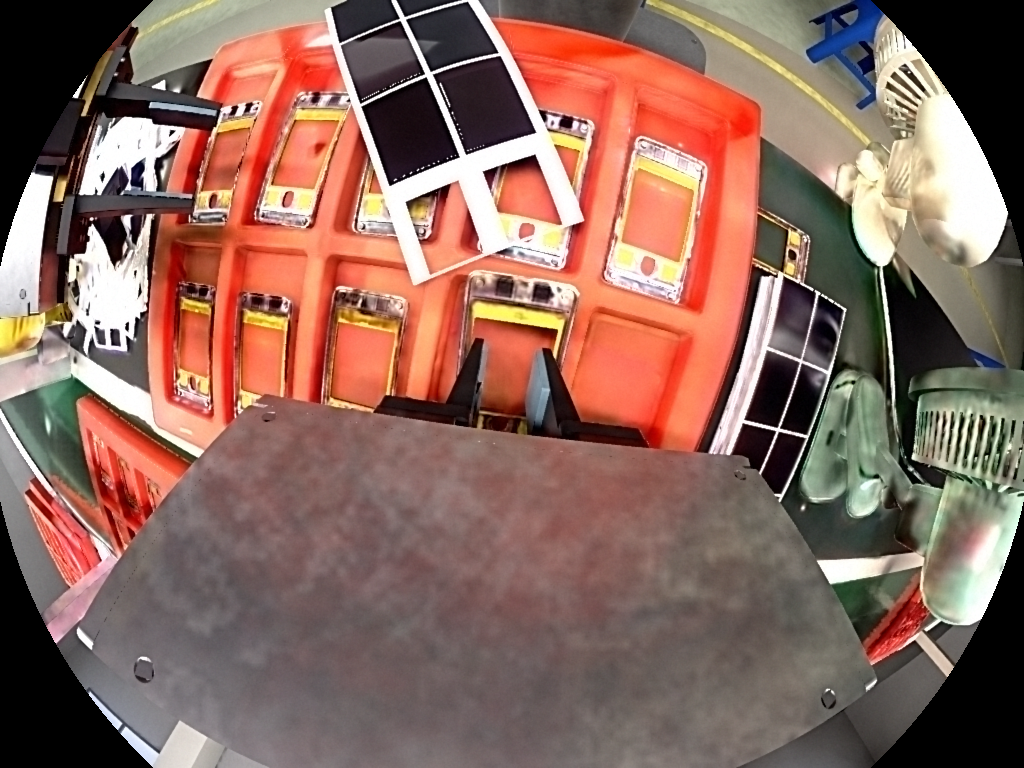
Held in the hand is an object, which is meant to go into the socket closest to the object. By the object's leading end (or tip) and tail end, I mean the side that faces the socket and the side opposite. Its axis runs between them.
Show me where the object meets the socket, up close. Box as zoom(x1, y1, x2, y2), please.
zoom(200, 110, 740, 650)
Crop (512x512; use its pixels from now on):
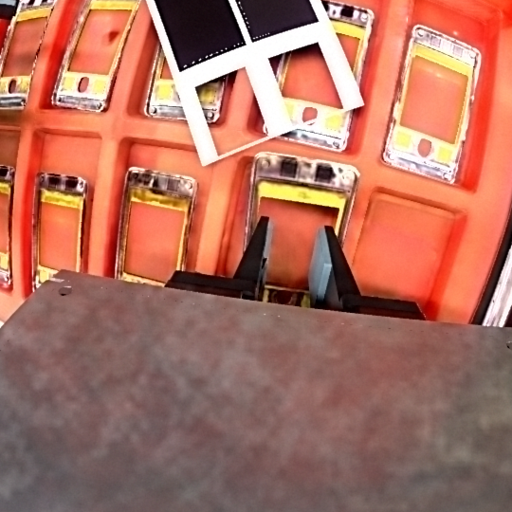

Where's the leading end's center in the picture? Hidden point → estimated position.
(292, 248)

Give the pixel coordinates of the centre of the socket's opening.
(270, 274)

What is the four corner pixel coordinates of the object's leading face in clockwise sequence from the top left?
(254, 149), (360, 166), (320, 324), (238, 313)

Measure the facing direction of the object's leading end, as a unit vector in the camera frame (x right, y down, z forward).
[0.00, -0.51, 0.86]

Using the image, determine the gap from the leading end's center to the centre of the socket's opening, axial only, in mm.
18.5 mm

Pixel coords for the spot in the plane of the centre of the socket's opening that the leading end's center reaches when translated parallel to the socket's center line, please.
(292, 241)

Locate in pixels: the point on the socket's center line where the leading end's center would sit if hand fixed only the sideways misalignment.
(268, 284)

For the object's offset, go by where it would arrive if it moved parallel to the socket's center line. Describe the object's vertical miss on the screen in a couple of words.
Too far up

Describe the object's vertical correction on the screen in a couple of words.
Move it down

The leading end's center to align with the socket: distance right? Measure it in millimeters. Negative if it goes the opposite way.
-12.5

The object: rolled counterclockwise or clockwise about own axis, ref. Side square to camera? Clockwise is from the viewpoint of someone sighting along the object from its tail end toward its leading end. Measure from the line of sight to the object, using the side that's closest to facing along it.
Clockwise

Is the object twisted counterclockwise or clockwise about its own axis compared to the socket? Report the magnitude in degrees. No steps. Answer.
Counterclockwise, 3.2 deg

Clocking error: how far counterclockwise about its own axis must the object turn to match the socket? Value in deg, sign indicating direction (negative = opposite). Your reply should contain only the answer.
-3.2

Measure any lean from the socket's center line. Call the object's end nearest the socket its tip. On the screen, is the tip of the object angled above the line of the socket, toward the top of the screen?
Yes

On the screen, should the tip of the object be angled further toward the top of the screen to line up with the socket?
No
